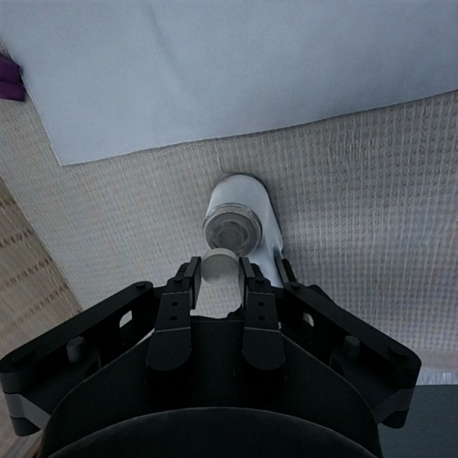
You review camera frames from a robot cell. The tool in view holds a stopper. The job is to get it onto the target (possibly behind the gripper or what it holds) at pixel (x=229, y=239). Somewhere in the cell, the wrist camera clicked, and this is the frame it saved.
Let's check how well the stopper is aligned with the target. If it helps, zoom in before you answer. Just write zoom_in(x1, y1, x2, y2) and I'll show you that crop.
zoom_in(180, 190, 280, 290)
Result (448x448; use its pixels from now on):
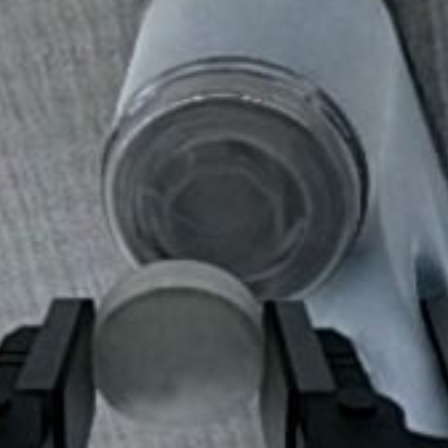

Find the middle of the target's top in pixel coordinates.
[222, 222]

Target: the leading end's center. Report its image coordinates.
[178, 334]

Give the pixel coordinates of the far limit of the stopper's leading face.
[158, 401]

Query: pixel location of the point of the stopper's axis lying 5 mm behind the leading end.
[178, 351]

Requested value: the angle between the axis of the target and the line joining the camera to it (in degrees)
28°

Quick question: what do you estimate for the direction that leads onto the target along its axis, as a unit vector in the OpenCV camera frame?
[0.14, -0.40, 0.90]

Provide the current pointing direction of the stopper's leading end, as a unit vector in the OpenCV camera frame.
[-0.03, -0.42, 0.91]

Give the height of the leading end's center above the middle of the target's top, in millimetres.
22.5 mm

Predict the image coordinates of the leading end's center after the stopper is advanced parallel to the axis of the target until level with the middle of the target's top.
[198, 270]

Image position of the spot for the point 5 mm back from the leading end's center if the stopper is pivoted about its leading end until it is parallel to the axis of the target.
[173, 351]

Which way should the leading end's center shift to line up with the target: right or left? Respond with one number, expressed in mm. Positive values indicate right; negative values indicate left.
+1.7

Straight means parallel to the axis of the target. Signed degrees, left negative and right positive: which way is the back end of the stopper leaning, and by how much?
+10°

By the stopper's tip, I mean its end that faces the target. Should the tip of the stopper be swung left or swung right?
It should be swung right.

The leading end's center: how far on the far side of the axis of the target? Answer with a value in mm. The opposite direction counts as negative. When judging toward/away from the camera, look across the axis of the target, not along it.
+11.9

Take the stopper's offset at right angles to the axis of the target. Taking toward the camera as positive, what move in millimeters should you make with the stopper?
11.9 mm
